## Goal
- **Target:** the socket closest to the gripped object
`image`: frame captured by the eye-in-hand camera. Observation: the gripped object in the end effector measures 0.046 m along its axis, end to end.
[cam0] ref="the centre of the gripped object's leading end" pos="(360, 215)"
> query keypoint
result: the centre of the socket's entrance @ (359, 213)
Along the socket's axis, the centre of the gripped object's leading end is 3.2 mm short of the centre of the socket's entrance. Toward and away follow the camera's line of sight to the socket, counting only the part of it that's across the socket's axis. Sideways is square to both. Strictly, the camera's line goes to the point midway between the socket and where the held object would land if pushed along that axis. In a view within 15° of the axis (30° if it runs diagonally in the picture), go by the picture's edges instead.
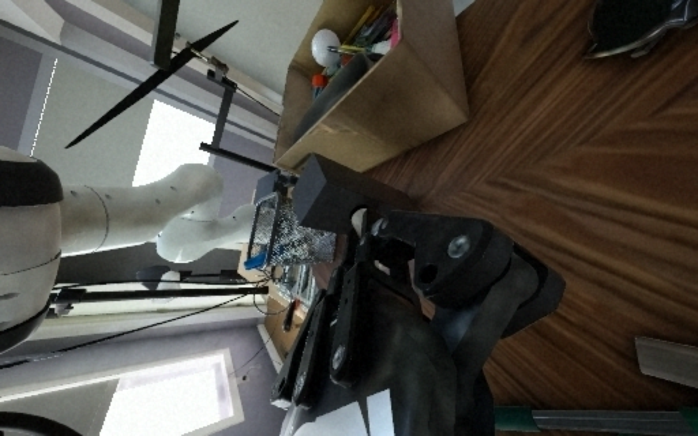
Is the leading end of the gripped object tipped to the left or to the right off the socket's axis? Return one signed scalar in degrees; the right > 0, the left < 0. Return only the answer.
-2
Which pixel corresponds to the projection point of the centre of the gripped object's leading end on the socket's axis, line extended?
(361, 215)
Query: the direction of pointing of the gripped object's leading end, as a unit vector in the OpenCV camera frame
[-0.39, -0.70, 0.60]
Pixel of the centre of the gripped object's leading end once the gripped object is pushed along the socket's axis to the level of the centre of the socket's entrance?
(359, 213)
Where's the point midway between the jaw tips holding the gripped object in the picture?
(369, 227)
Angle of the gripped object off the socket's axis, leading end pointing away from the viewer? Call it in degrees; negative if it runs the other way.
-4
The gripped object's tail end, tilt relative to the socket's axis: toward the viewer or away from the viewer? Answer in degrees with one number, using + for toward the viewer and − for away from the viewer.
-4
